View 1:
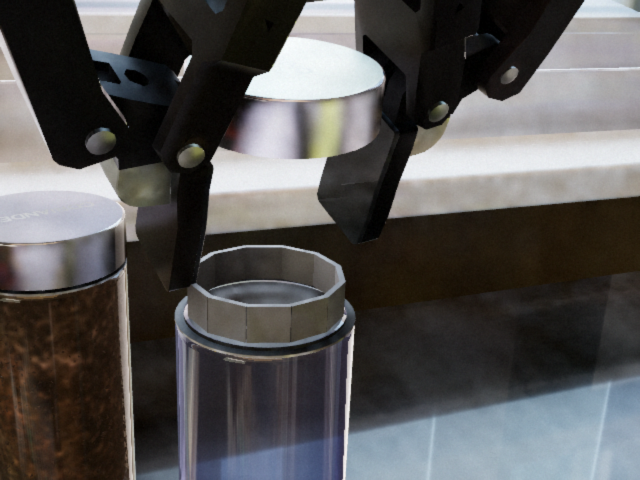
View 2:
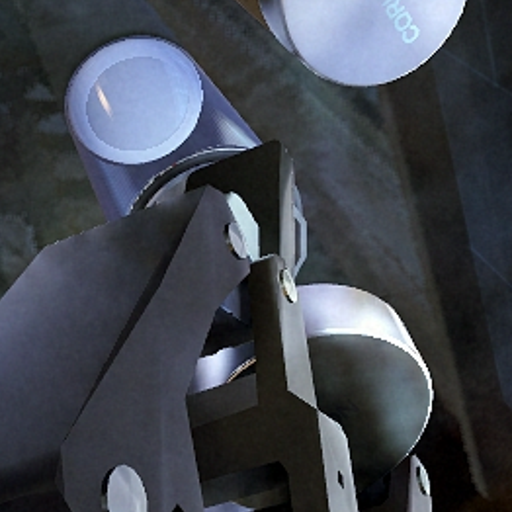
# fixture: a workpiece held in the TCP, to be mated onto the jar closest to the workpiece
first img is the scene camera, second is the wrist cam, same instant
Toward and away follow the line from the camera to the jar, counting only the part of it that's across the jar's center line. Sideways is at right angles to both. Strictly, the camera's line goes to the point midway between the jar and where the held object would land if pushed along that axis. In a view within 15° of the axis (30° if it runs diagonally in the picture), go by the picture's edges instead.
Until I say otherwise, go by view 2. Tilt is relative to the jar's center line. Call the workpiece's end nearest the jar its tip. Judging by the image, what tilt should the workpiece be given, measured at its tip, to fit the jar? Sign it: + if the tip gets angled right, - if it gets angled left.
-8.6°
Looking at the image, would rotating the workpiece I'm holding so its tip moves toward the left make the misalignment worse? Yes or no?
No
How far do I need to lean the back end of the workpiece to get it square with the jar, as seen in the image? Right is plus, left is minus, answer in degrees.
8.6°
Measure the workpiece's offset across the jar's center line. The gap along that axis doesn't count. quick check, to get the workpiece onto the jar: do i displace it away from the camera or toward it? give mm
toward the camera, 3 mm
